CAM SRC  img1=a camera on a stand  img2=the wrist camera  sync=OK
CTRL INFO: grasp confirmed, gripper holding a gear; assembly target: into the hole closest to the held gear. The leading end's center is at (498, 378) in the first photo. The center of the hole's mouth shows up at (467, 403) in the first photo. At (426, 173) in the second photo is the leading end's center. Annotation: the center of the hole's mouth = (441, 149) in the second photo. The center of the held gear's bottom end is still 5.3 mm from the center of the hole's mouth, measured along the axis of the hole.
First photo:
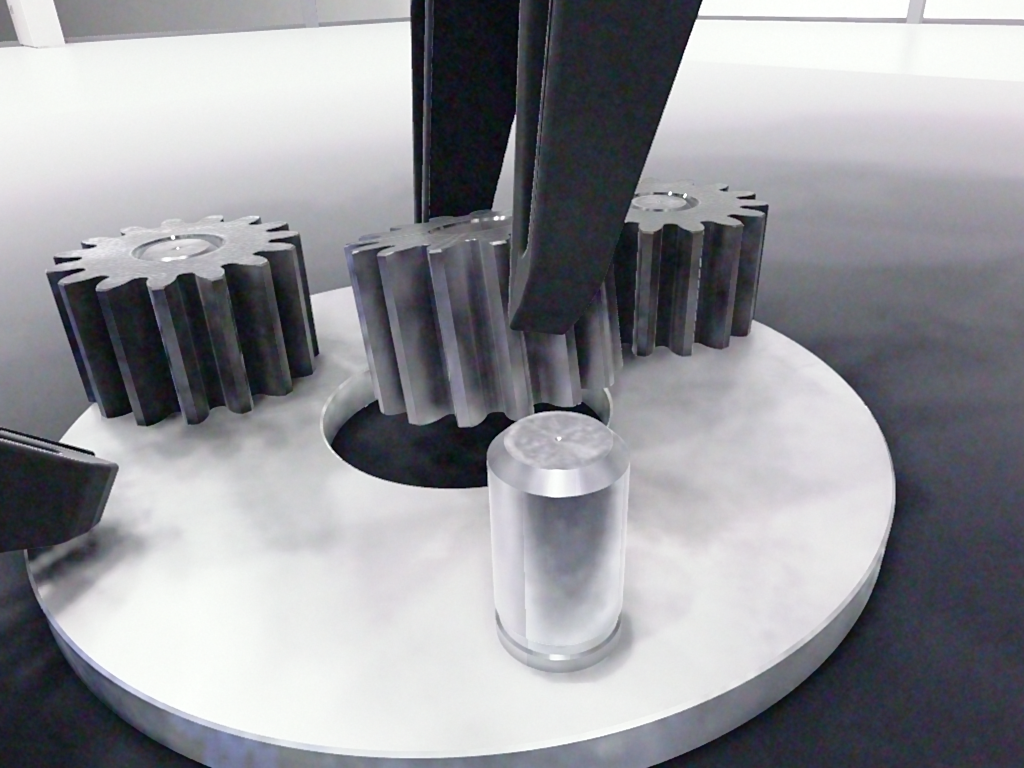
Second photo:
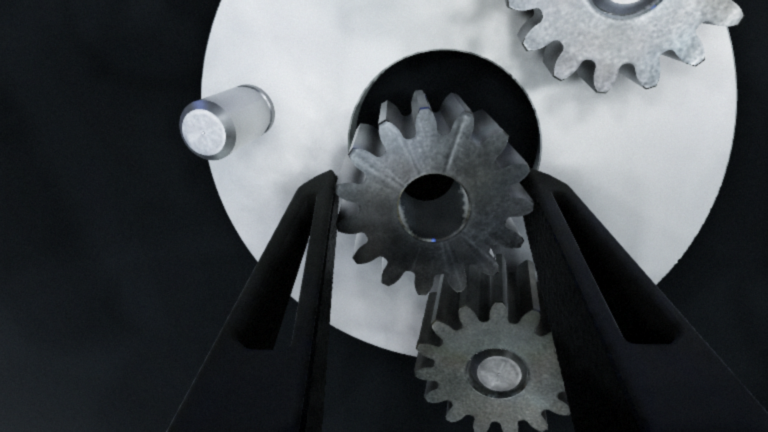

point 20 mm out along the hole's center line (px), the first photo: (460, 297)
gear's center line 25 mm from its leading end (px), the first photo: (476, 232)
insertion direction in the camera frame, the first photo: [0.03, 0.88, 0.47]
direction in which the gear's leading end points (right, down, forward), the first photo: [0.13, 0.93, 0.33]
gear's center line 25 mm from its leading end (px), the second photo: (433, 206)
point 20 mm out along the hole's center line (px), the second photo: (432, 173)
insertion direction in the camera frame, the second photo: [0.20, -0.39, 0.90]
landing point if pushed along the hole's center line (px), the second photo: (428, 166)
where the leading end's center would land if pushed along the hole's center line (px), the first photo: (499, 405)
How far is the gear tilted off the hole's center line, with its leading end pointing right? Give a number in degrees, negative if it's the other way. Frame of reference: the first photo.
6
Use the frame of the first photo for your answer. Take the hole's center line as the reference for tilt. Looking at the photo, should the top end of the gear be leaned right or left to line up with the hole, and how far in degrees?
Right, 6°
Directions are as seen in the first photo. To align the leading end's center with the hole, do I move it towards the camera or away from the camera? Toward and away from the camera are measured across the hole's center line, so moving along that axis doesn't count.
away
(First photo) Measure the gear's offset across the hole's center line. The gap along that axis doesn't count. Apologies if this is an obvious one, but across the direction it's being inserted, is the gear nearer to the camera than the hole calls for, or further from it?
nearer
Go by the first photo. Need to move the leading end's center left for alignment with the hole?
yes
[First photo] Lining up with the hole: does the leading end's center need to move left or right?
left
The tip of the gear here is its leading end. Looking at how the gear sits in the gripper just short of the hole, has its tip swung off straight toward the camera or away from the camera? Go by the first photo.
Its tip has swung 9° toward the camera.
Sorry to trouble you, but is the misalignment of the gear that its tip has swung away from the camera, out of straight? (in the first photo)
No
